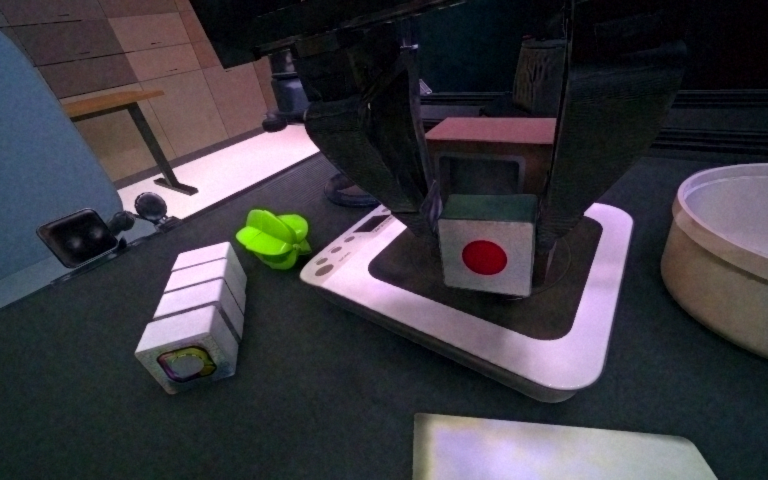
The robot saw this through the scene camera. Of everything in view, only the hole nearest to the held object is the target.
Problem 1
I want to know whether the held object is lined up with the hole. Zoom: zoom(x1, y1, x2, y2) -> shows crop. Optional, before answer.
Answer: zoom(410, 100, 630, 320)
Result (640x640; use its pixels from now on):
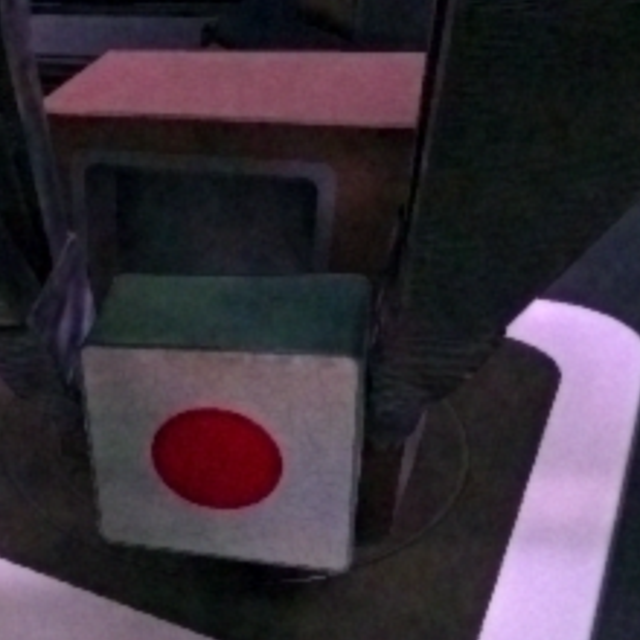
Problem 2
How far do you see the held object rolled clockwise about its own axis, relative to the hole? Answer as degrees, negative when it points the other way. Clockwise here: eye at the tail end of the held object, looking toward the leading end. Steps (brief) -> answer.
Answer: Across its leading end, its midline runs from [121, 372] to [366, 385]
Matched to the hole, that would run from [121, 367] to [365, 390]
So it's rolled about 3° anticlockwise
So: -3
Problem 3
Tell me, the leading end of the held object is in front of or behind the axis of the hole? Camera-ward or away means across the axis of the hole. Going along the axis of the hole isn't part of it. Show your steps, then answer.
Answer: Leading end at [237, 378], hole at [192, 278]
Gap along the axis ≈ 13.4 mm
Pushed straight in, it lands at [261, 337]
Its miss has a component of 15.4 px away from the viewer
Scale that way ≈ 5.09 px/mm
Offset = 15.4 / 5.09 = 3.0 mm
So: behind
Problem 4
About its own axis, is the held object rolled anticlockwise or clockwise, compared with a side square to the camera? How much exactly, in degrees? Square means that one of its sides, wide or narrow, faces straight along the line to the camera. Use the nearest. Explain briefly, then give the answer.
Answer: Across its leading end, its midline runs from [121, 372] to [366, 385]
Square to the camera, that would run from [122, 350] to [361, 408]
So it's rolled about 13° anticlockwise
So: 13° anticlockwise
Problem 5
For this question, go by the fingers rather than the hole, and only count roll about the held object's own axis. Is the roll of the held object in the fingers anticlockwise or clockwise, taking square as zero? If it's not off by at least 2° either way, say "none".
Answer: none
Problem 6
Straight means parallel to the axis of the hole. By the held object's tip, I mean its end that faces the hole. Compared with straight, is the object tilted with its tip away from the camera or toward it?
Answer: It's tilted with its tip away from the camera.
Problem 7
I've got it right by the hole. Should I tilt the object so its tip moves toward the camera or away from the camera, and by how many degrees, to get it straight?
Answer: Tip toward the camera, 3°
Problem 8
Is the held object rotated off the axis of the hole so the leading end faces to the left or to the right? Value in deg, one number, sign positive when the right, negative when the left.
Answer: -8
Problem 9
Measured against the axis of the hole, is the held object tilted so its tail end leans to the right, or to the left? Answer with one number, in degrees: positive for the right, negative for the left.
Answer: +8
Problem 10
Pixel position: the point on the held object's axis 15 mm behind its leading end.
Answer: [222, 433]
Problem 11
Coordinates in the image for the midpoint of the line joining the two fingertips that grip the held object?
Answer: [228, 428]
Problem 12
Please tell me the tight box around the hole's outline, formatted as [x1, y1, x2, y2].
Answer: [83, 162, 319, 394]
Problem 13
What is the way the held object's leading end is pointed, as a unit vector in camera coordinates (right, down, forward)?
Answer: [0.39, -0.56, 0.73]
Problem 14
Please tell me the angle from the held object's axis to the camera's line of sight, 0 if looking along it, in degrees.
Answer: 34
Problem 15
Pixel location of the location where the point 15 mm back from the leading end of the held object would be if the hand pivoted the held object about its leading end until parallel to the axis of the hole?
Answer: [207, 430]
